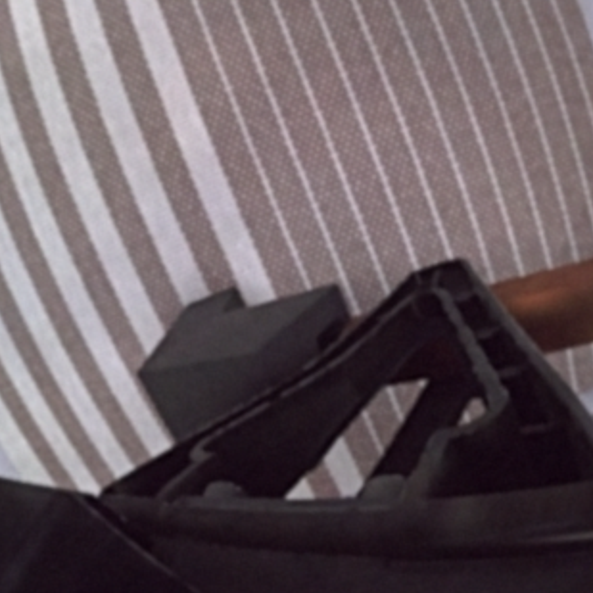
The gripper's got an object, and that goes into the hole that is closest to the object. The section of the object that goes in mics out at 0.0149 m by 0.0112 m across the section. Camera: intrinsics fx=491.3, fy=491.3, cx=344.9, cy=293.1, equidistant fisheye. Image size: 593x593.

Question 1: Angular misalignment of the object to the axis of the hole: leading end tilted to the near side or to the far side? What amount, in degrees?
0 degrees
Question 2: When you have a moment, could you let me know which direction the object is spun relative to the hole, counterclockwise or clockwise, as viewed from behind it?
Counterclockwise
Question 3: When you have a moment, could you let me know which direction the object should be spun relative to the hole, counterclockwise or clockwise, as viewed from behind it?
Clockwise
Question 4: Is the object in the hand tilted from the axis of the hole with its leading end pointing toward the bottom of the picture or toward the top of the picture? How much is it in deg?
down, 1 degree
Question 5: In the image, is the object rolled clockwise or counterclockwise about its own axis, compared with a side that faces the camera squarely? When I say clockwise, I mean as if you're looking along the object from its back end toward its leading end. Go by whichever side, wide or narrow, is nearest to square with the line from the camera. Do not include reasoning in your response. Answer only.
counterclockwise
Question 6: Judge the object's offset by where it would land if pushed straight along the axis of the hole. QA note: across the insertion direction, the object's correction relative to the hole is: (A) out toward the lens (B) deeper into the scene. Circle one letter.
A
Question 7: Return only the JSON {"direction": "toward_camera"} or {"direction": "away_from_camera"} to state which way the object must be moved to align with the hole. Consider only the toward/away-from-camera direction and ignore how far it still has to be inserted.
{"direction": "toward_camera"}
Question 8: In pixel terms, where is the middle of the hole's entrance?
(341, 356)
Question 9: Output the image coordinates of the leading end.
(354, 354)
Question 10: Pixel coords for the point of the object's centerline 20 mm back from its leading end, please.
(433, 338)
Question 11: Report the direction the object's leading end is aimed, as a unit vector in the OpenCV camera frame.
[-0.81, 0.22, 0.54]
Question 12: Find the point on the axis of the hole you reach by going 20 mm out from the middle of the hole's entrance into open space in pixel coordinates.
(419, 343)
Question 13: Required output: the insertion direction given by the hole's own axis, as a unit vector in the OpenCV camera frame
[-0.81, 0.20, 0.54]
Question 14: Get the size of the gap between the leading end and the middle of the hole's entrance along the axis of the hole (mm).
3 mm
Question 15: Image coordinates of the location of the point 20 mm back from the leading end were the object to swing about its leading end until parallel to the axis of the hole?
(433, 340)
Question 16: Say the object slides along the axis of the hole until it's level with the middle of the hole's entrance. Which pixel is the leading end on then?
(345, 355)
